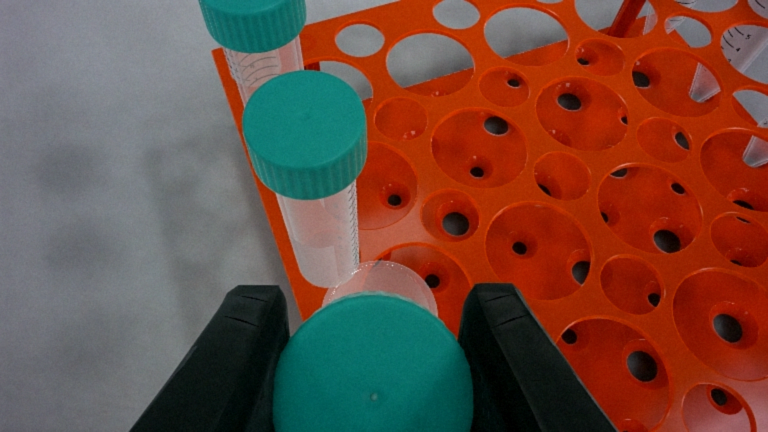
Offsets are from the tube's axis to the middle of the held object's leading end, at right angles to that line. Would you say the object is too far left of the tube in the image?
Yes
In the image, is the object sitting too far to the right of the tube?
No
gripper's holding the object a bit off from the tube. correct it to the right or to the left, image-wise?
to the right
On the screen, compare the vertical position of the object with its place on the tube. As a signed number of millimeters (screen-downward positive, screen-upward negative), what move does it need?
-10.6 mm
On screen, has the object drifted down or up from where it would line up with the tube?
Down
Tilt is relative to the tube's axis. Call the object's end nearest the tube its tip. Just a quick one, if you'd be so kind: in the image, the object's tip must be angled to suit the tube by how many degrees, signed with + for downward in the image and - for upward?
+21°
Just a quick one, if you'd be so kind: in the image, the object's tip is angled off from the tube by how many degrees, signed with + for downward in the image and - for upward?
-21°
